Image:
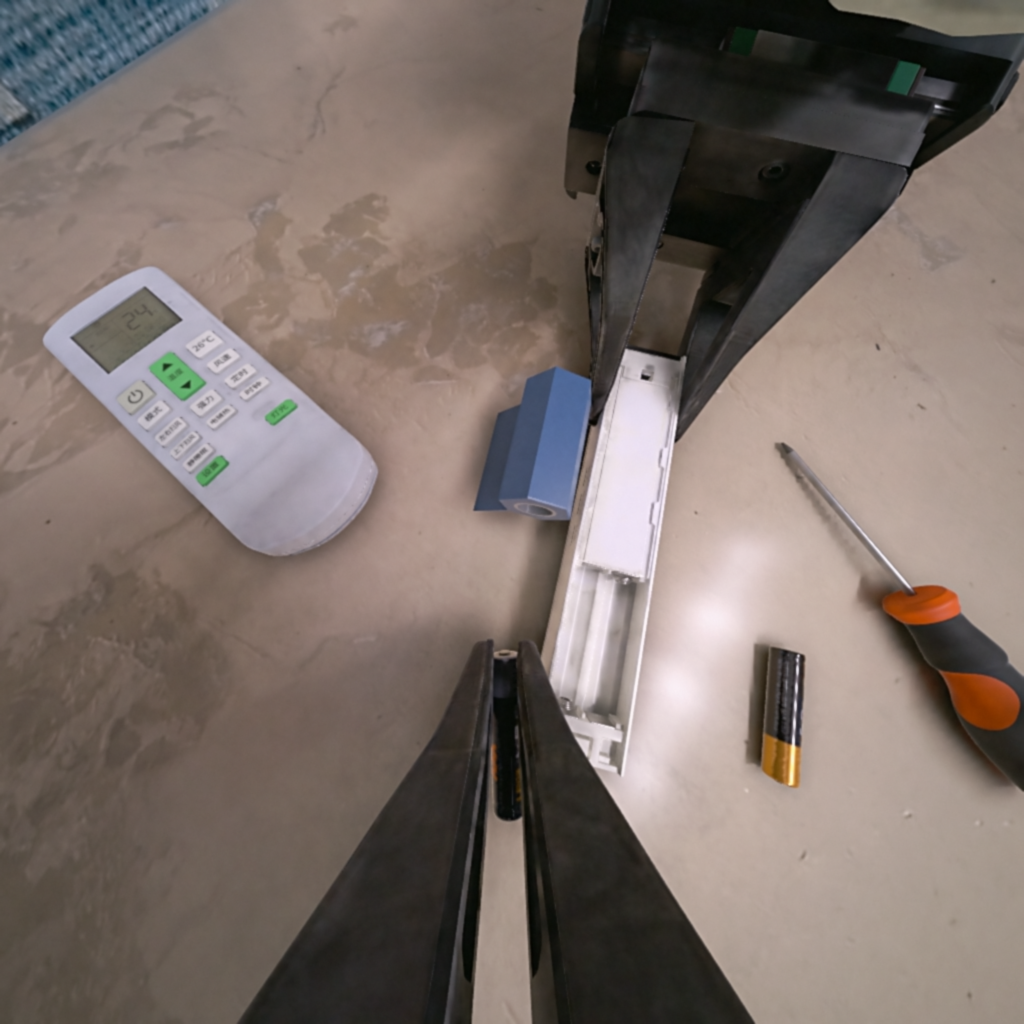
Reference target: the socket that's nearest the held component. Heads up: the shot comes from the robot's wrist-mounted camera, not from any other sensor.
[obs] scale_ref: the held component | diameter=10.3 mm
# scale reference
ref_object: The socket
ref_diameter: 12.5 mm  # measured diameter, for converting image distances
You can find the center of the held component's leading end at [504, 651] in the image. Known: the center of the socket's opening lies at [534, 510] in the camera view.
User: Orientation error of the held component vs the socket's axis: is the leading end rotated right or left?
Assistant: left

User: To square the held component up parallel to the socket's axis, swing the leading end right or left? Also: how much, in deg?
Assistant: 15 degrees right

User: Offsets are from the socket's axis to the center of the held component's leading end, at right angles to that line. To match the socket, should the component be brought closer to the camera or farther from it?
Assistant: Closer

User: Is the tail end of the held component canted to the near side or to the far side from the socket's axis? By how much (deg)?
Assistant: 2 degrees to the far side

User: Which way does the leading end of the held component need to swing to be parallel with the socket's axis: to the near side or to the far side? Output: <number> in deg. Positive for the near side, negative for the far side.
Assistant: -2
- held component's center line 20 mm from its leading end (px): [506, 719]
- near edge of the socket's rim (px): [535, 505]
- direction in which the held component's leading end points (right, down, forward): [-0.04, -0.98, 0.20]
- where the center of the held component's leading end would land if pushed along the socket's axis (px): [533, 513]
